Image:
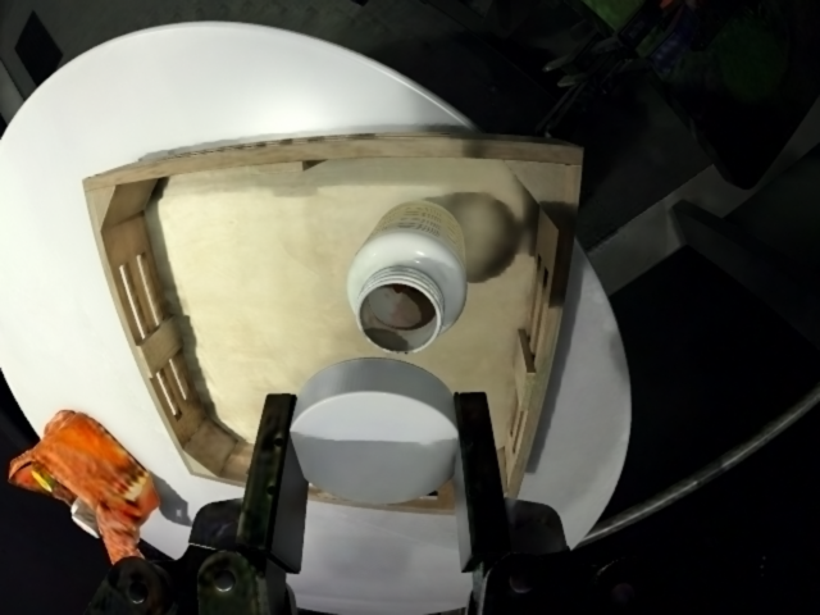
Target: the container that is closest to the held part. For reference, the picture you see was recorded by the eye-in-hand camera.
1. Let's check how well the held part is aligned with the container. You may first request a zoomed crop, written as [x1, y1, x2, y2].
[180, 120, 550, 490]
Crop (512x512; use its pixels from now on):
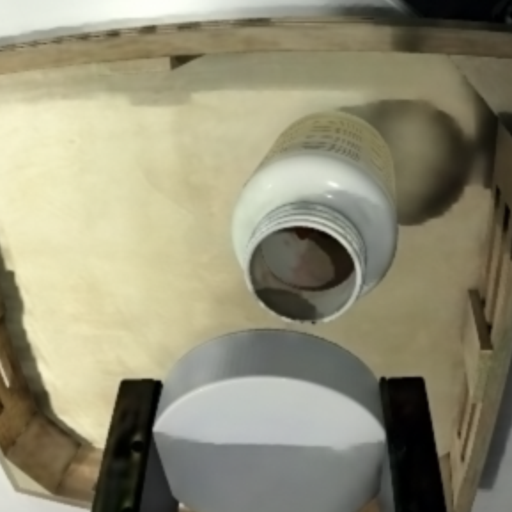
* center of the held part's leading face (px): (272, 419)
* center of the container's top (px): (301, 275)
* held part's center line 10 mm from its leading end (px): (270, 462)
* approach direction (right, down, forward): [0.11, -0.47, 0.88]
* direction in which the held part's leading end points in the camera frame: [-0.03, -0.49, 0.87]
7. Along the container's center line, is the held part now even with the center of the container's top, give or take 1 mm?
no
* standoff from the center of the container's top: 70.2 mm
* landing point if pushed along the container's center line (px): (317, 240)
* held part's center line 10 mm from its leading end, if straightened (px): (261, 461)
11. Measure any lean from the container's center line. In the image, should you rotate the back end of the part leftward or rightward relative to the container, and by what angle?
Leftward, 8°
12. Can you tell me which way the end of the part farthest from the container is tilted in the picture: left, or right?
Right
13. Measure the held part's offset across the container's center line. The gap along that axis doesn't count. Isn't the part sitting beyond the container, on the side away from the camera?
No
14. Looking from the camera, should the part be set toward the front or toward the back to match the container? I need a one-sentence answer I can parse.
It should be set toward the back.
